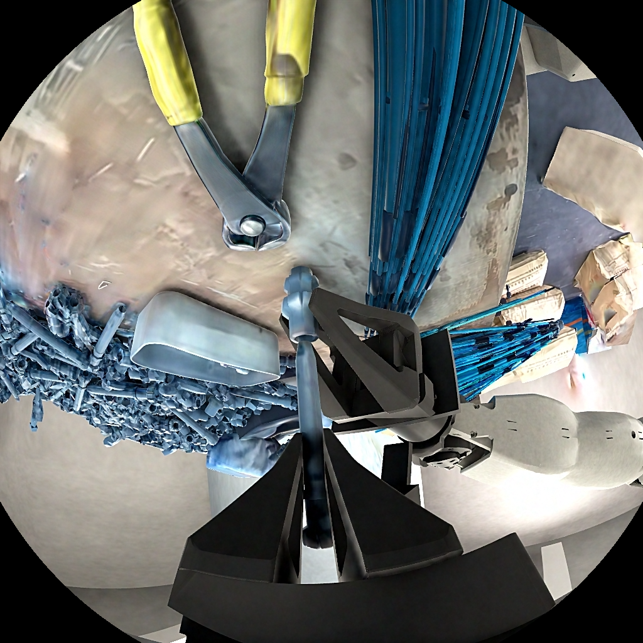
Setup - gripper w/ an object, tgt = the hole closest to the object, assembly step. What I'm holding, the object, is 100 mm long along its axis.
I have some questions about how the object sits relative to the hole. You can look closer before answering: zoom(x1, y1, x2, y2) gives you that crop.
zoom(250, 320, 350, 420)
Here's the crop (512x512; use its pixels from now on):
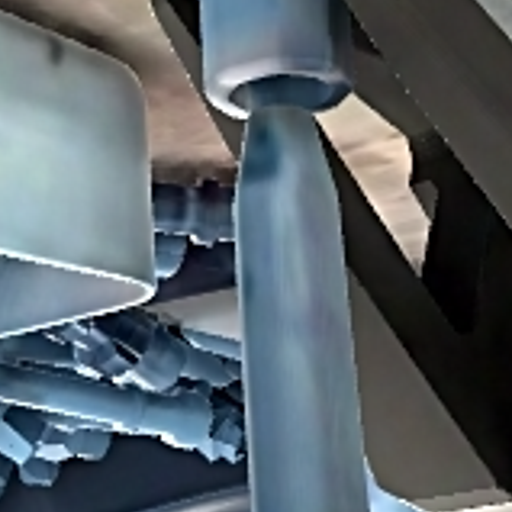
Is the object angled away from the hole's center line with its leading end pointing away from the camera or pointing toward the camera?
away
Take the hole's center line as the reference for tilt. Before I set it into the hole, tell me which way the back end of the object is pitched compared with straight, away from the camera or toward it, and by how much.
Toward the camera by 4.0°
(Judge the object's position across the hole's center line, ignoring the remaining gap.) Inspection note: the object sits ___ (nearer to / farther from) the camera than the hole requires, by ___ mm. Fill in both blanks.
Farther from, 2.1 mm
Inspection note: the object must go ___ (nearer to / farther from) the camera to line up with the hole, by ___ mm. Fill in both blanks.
Nearer to, 2.1 mm
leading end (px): (279, 119)
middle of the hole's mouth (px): (280, 94)
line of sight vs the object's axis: 64.8°
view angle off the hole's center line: 67.7°
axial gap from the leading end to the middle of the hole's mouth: 1.8 mm
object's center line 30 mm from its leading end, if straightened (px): (303, 413)
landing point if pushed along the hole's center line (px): (278, 102)
